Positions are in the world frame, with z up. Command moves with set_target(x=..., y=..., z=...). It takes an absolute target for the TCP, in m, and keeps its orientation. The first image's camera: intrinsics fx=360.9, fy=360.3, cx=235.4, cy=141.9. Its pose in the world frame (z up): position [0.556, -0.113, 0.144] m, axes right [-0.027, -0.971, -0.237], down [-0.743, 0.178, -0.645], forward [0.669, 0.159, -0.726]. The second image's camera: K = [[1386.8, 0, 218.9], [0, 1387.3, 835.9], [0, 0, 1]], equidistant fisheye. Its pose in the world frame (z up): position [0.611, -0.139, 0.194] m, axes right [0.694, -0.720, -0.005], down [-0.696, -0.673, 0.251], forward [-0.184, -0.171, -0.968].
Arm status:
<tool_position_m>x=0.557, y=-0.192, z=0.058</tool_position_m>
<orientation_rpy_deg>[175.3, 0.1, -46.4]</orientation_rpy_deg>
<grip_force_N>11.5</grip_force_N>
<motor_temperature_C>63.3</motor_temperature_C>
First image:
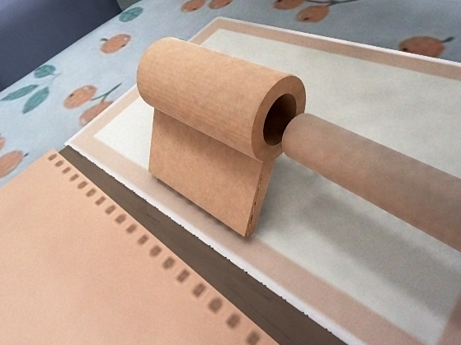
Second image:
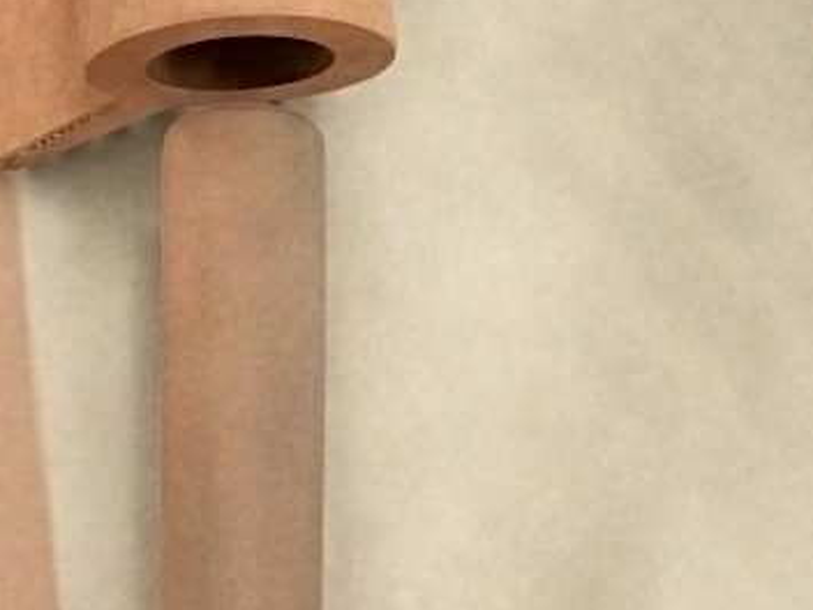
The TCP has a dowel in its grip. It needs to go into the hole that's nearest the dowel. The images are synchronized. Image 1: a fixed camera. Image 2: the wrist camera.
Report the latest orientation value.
[175.3, 0.1, -46.4]
